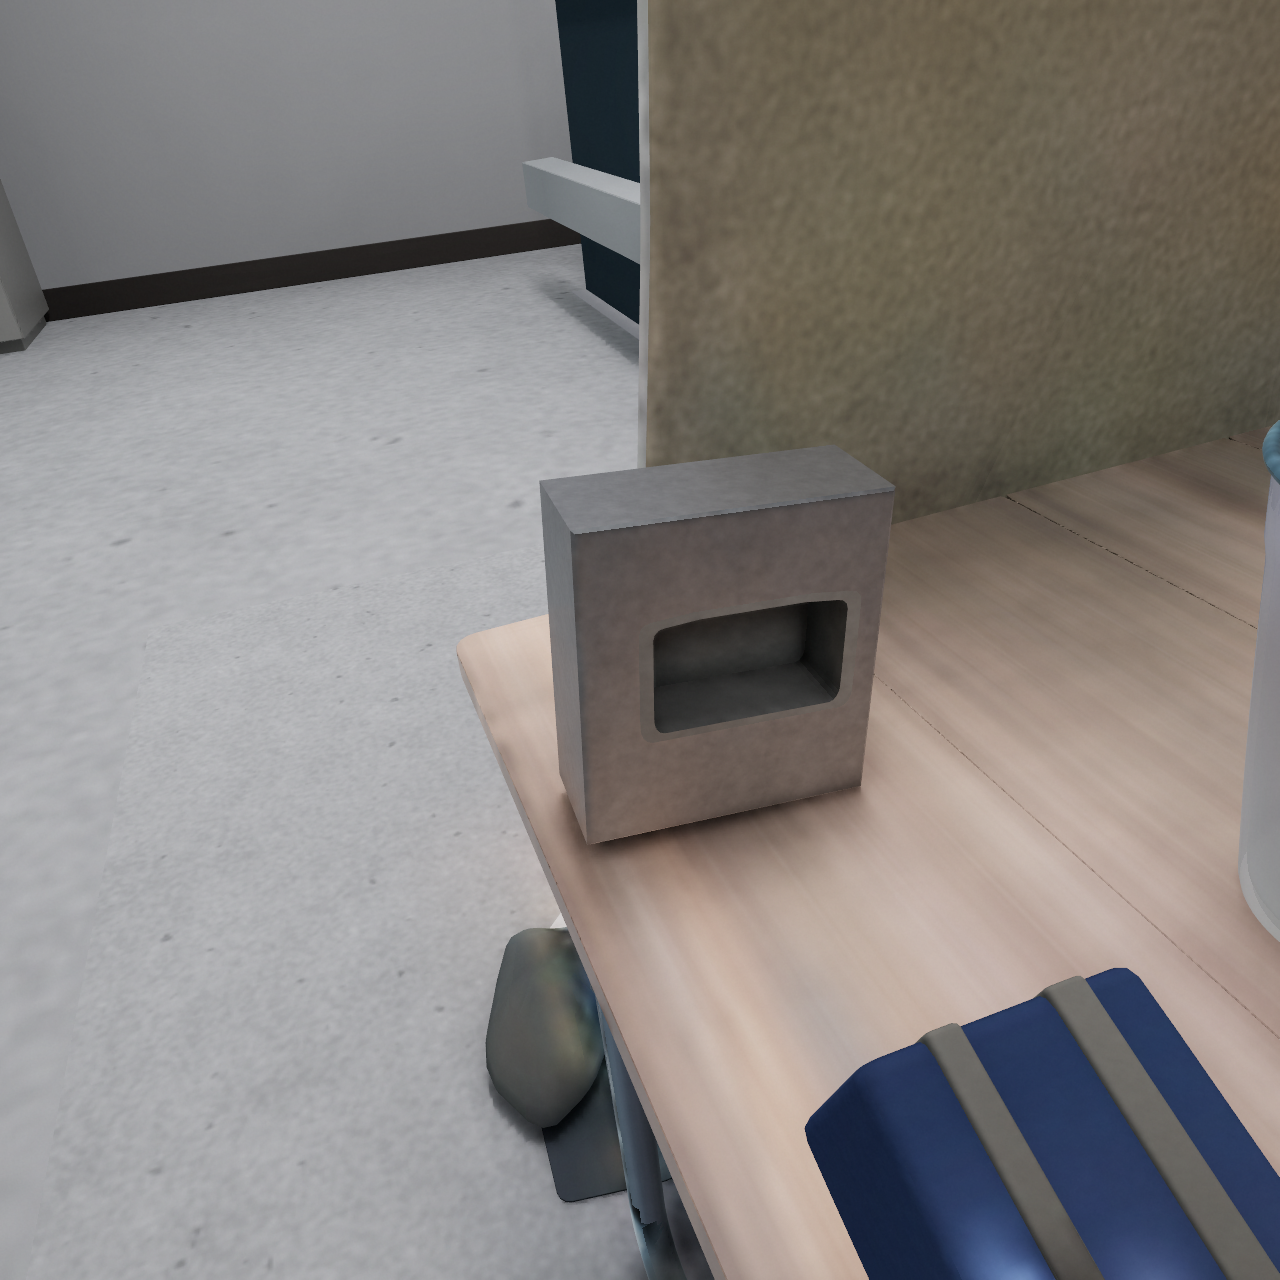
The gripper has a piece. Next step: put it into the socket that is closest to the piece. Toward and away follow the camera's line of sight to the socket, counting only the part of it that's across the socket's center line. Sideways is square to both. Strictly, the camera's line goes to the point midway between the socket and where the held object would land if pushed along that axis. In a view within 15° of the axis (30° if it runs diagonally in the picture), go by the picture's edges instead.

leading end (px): x=963, y=1039
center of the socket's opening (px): x=751, y=665
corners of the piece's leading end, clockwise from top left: x=860, y=1056, x=1134, y=952, x=1042, y=1026, x=795, y=1124
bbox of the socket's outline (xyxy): [653, 595, 849, 735]
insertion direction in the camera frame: [-0.29, -0.47, 0.83]
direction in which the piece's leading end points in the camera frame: [-0.36, -0.74, 0.57]
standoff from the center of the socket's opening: 13.87 cm
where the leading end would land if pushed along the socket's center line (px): x=689, y=647
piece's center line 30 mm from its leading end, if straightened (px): x=1079, y=1204

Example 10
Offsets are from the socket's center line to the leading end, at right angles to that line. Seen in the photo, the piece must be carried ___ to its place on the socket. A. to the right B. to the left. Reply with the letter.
A

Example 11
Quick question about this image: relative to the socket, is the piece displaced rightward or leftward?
It's displaced leftward.

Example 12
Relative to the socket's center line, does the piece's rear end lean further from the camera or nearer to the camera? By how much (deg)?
further, 21 deg

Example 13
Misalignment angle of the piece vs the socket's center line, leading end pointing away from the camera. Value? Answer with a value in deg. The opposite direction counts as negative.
-21

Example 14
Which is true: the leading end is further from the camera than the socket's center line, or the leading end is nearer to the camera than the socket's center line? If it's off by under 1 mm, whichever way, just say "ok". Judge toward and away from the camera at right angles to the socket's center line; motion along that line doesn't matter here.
nearer

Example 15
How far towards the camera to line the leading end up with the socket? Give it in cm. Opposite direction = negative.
-1.84

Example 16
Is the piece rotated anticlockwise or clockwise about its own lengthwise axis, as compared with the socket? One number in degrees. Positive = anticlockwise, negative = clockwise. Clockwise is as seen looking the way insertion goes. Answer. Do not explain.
-5
